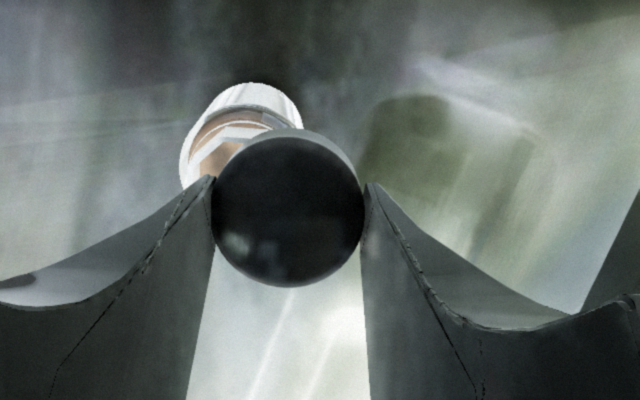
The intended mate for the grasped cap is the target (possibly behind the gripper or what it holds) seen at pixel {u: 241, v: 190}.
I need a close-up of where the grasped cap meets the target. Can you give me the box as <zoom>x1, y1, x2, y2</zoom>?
<zoom>140, 60, 450, 370</zoom>
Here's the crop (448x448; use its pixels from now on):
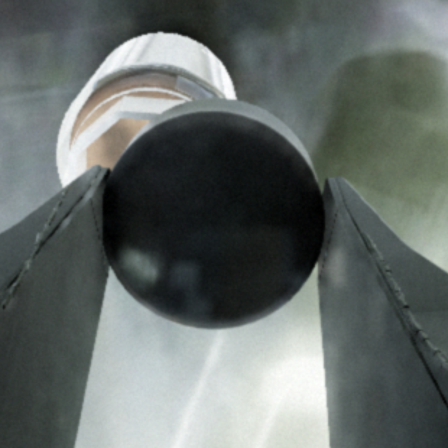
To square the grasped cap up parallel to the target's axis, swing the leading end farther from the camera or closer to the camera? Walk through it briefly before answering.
Leading end at (216, 199)
10 mm back along its center line: (214, 212)
If it were straight, that would be at (218, 216)
The difference has a component of 3.6 px closer to the camera
At about 5.64 px/mm, that's 3.6 / 5.64 = 0.6 mm
Its tail end leans asin(0.6 / 10) = 3° that way, so its leading end points farther from the camera
Answer: closer
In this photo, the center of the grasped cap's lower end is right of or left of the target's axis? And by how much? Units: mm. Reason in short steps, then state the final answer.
Leading end at (216, 199), target at (146, 188)
Gap along the axis ≈ 8.5 mm
Pushed straight on, it lands at (215, 186)
Its miss has a component of 68.4 px right
Scale that way ≈ 5.31 px/mm
Offset = 68.4 / 5.31 = 12.9 mm
Answer: 12.9 mm right
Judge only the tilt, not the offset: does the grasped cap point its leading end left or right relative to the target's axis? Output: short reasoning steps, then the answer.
Leading end at (216, 199)
10 mm back along its center line: (214, 212)
If it were straight, that would be at (218, 216)
The difference has a component of 3.9 px left
At about 5.91 px/mm, that's 3.9 / 5.91 = 0.7 mm
Its tail end leans asin(0.7 / 10) = 4° that way, so its leading end points right
Answer: right
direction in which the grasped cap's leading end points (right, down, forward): [-0.01, -0.22, 0.97]
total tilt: 5°
